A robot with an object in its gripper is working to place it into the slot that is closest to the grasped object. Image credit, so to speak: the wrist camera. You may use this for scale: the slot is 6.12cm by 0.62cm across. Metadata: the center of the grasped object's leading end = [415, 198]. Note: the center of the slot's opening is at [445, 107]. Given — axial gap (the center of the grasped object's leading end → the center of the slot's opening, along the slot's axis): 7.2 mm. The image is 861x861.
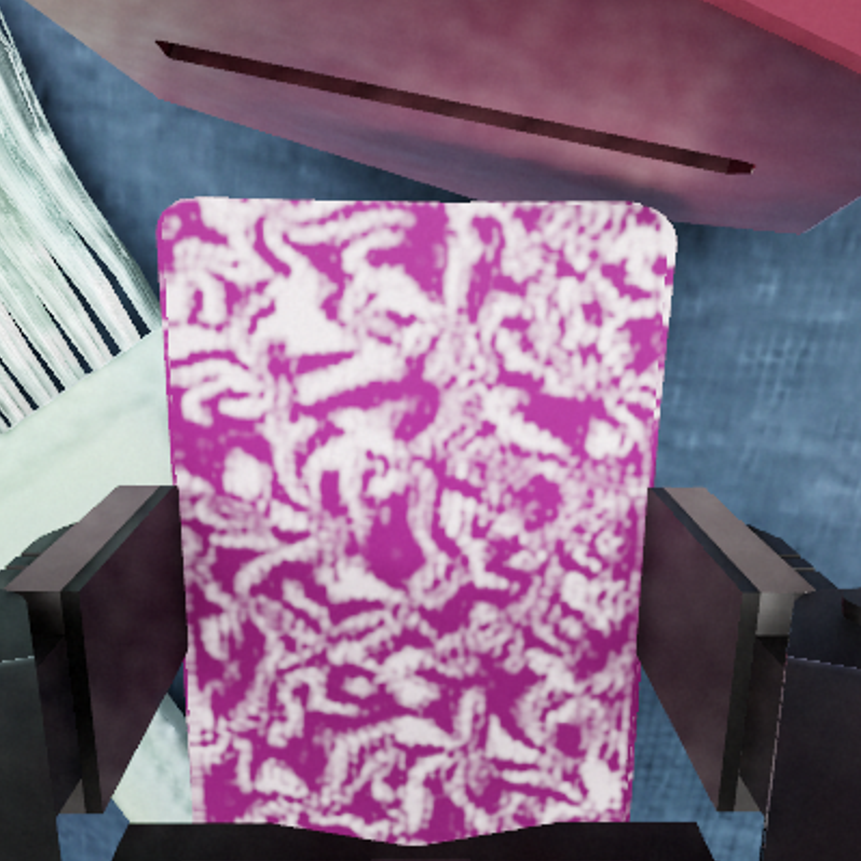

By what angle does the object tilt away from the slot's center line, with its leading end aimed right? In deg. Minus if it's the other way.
-13
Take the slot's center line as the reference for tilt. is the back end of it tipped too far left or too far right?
right
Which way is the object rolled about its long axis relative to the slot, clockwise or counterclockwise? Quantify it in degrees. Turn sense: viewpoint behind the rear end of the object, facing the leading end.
Clockwise, 9°
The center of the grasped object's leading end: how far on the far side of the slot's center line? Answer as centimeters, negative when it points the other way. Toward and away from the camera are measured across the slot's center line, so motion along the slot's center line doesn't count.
1.3
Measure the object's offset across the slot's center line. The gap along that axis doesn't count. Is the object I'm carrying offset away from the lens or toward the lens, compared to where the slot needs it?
It's offset away from the lens.
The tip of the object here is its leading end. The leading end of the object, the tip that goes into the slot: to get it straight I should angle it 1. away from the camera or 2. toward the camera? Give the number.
1
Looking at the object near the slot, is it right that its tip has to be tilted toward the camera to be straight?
No
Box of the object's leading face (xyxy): [160, 195, 663, 202]
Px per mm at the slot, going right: 10.1
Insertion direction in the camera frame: [0.23, -0.96, -0.16]
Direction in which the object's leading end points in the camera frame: [0.01, -0.96, -0.27]
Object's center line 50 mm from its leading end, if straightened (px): [323, 614]
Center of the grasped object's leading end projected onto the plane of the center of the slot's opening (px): [429, 134]
